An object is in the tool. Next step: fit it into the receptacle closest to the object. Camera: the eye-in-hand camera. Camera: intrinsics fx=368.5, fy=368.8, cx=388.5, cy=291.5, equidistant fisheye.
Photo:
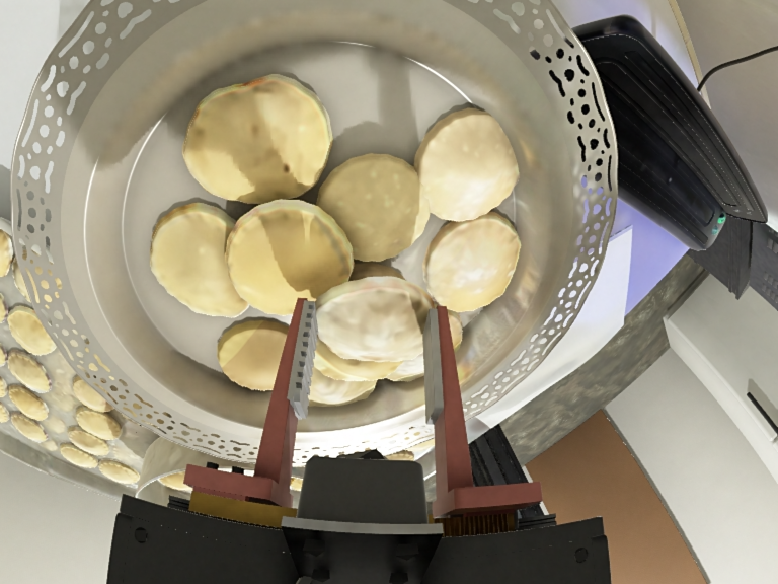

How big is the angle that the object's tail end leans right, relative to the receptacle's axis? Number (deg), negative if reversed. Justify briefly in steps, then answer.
Leading end at (377,324)
10 mm back along its center line: (377,343)
If it were straight, that would be at (383,340)
The difference has a component of 6.3 px left
At about 2.48 px/mm, that's 6.3 / 2.48 = 2.5 mm
Its tail end leans asin(2.5 / 10) = 14° that way, so its leading end points right
Answer: -14
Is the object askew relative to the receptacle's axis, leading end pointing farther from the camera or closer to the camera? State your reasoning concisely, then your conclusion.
Leading end at (377,324)
10 mm back along its center line: (377,343)
If it were straight, that would be at (383,340)
The difference has a component of 3.0 px farther from the camera
At about 1.74 px/mm, that's 3.0 / 1.74 = 1.7 mm
Its tail end leans asin(1.7 / 10) = 10° that way, so its leading end points closer to the camera
Answer: Closer
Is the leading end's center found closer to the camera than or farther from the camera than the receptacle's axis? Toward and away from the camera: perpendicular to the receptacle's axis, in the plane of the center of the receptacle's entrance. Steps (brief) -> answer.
Leading end at (377,324), receptacle at (327,284)
Gap along the axis ≈ 13.0 mm
Pushed straight in, it lands at (371,305)
Its miss has a component of 30.9 px farther from the camera
Scale that way ≈ 1.84 px/mm
Offset = 30.9 / 1.84 = 16.8 mm
Answer: Farther
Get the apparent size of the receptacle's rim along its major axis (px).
469 px
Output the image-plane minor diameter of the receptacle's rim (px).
416 px
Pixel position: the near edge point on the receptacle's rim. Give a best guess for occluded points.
(260,14)
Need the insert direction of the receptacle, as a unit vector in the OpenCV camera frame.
[-0.23, -0.58, 0.78]
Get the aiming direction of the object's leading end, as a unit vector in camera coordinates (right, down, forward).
[0.00, -0.75, 0.66]
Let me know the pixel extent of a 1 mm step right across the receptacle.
2.4
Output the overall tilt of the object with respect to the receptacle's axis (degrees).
18°
